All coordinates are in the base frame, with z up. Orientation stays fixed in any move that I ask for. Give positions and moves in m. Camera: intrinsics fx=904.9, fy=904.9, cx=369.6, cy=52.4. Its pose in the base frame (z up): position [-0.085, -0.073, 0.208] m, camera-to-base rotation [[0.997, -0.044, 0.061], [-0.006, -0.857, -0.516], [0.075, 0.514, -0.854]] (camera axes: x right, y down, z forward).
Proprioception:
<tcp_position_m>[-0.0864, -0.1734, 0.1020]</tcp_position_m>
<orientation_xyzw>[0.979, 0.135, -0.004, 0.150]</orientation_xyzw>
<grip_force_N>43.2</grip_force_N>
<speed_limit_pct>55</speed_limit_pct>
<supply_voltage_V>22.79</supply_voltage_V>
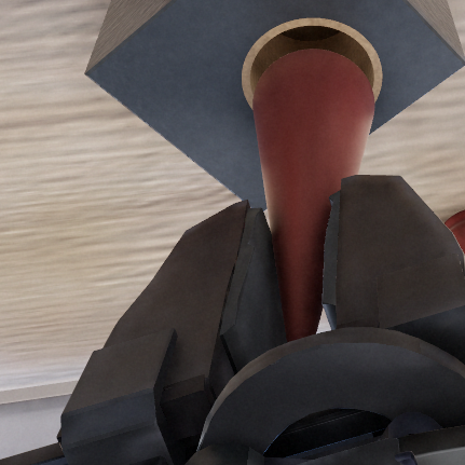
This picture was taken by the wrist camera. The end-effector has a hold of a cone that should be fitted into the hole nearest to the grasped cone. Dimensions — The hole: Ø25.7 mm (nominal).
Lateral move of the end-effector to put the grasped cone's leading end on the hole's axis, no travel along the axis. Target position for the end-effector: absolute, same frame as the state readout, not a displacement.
[-0.0865, -0.1704, 0.1020]
